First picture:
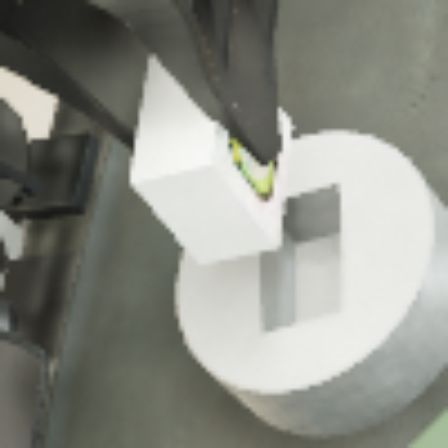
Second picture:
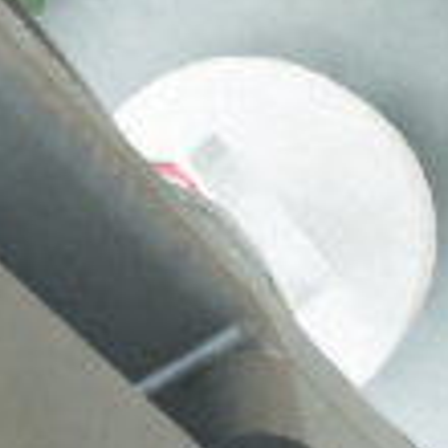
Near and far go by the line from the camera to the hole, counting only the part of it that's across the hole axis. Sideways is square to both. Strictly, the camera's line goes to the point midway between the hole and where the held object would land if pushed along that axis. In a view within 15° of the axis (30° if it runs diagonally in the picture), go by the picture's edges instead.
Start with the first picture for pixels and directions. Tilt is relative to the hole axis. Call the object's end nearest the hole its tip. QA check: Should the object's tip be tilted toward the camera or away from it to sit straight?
The tip should be tilted 3° away from the camera.

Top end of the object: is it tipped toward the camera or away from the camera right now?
away

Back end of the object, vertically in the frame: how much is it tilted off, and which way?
3°, up

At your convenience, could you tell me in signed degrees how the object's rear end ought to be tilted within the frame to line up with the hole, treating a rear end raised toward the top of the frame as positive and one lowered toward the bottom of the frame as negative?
-3°

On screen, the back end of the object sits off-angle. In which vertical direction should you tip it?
Down

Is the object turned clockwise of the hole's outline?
Yes.
